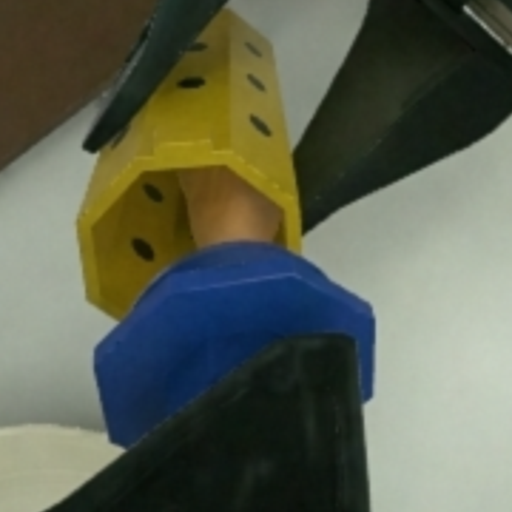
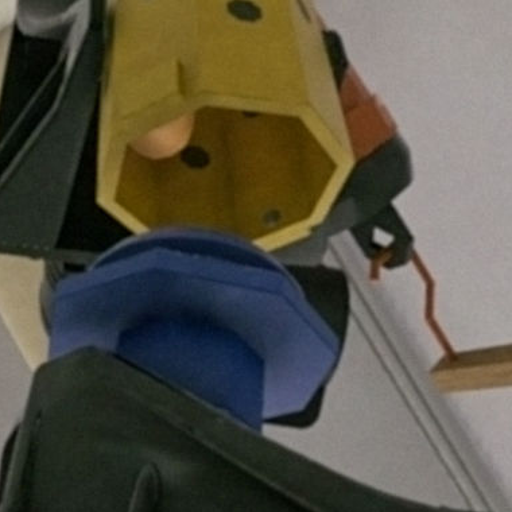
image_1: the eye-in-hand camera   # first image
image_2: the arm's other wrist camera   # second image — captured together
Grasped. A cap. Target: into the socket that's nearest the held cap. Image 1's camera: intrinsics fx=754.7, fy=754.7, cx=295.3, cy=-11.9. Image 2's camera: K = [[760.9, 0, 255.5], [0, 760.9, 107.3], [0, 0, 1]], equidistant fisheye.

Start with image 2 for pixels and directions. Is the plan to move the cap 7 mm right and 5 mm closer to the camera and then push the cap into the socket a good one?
Not yet. Swing the cap's back end 9° right and 7° farther from the camera, pivoting on its leading end. Then make that move, and slide it straight in.
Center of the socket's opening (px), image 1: (191, 253)
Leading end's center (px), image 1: (233, 310)
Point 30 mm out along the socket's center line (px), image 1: (184, 359)
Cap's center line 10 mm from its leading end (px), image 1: (238, 357)
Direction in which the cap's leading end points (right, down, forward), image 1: [-0.17, -0.43, 0.89]
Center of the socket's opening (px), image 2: (225, 183)
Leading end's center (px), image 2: (195, 291)
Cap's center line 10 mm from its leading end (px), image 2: (189, 337)
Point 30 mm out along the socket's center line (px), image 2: (240, 324)
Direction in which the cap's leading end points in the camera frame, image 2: [0.04, -0.63, 0.78]
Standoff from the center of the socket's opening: 20 mm
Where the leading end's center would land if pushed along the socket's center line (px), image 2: (189, 202)
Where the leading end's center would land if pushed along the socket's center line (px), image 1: (232, 246)
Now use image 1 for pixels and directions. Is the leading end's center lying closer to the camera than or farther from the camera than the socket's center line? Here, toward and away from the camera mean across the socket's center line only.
Closer
